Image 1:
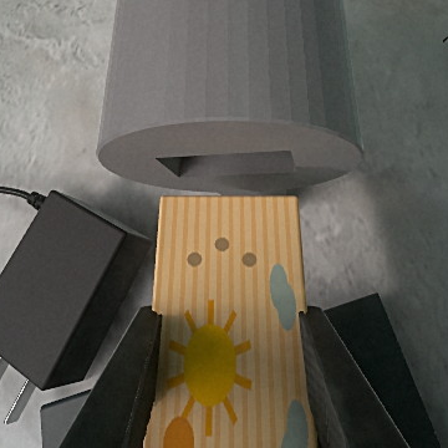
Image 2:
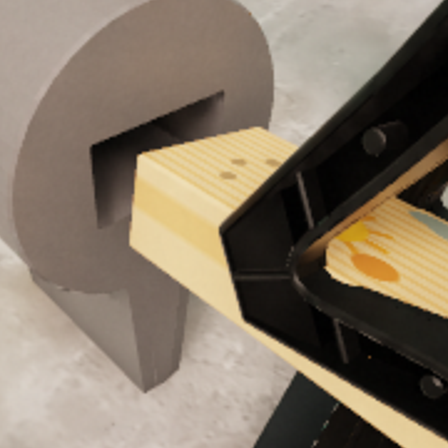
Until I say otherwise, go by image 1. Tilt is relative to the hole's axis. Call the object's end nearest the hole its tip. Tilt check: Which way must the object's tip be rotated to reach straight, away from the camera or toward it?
The tip must be rotated 4° toward the camera.
